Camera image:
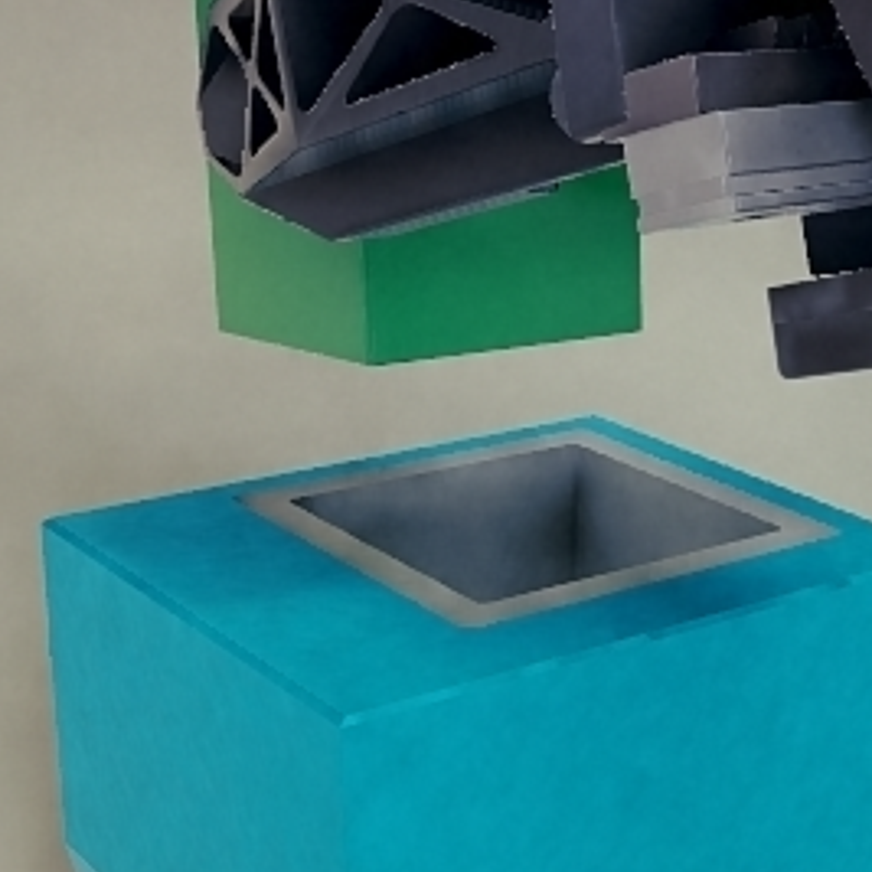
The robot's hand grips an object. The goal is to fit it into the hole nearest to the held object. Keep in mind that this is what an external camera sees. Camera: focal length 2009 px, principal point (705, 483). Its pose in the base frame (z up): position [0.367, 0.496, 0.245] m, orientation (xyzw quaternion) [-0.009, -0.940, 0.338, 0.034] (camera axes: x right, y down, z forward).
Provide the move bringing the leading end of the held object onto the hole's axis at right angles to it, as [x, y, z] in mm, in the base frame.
[-10.7, 1.3, 0.8]

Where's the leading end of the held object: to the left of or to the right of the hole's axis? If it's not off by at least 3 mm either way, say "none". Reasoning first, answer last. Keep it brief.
Leading end at (428, 332), hole at (533, 514)
Gap along the axis ≈ 19.1 mm
Pushed straight in, it lands at (431, 509)
Its miss has a component of 102.3 px to the left
Scale that way ≈ 9.58 px/mm
Offset = 102.3 / 9.58 = 10.7 mm
Answer: left

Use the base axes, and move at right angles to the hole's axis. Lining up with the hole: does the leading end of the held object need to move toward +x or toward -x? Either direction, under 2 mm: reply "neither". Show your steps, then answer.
Move to the right ≈ 10.7 mm, along [-1.00, -0.04, -0.02]
Move further from the camera ≈ -2.0 mm, along [0.04, -0.84, -0.54]
x: 10.7 × -1.0 + -2.0 × 0.04 = -10.8 mm
Answer: -x

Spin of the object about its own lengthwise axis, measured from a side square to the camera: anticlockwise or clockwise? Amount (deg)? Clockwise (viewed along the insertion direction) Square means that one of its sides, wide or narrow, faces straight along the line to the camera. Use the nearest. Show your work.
Across its leading end, its midline runs from (287, 348) to (556, 316)
Square to the camera, that would run from (269, 337) to (583, 326)
So it's rolled about 31° anticlockwise
Answer: 31° anticlockwise

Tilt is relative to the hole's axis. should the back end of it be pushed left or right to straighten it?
right

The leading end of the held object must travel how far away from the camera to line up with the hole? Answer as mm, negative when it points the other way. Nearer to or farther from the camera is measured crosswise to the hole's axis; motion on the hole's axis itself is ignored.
-2.0

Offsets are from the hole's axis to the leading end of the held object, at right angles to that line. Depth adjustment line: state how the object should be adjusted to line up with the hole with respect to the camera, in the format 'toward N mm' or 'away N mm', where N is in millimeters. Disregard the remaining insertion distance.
toward 2.0 mm

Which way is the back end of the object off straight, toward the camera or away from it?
Away from the camera, by 5°.

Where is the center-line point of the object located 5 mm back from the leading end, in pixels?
(426, 283)

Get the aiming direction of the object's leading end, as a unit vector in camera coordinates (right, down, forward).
[0.01, 0.98, 0.22]

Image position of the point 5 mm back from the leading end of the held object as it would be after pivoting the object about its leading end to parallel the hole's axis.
(427, 284)

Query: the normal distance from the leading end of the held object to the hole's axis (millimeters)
10.8
